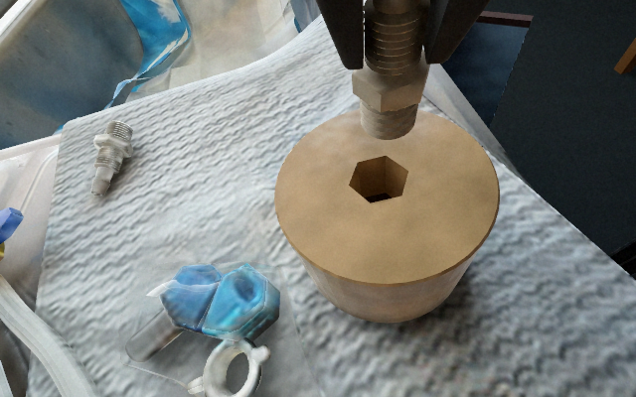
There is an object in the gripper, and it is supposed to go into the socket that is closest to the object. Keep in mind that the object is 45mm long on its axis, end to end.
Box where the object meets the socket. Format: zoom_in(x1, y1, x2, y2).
zoom_in(190, 0, 470, 280)
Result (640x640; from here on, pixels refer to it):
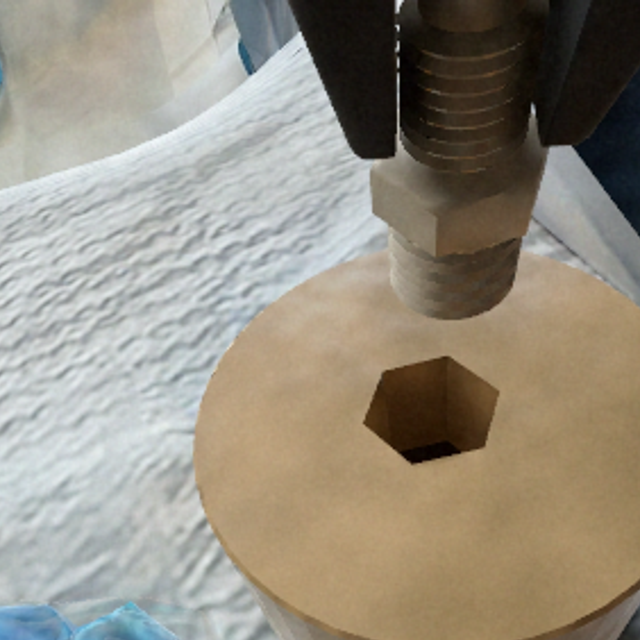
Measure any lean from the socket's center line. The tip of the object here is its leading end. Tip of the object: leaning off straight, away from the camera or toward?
Away
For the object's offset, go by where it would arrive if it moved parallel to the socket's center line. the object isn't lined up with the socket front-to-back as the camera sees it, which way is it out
back, away from the camera
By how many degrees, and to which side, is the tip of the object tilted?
2° to the left
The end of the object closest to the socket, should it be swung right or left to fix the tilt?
It should be swung right.
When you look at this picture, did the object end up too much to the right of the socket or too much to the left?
right
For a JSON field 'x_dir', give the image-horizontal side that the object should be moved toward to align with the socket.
left
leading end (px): [451, 275]
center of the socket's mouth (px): [430, 407]
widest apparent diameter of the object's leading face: 125 px
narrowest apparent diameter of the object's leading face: 94 px
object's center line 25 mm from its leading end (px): [468, 56]
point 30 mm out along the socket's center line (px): [426, 209]
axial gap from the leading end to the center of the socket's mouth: 17 mm
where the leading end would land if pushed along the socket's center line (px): [450, 373]
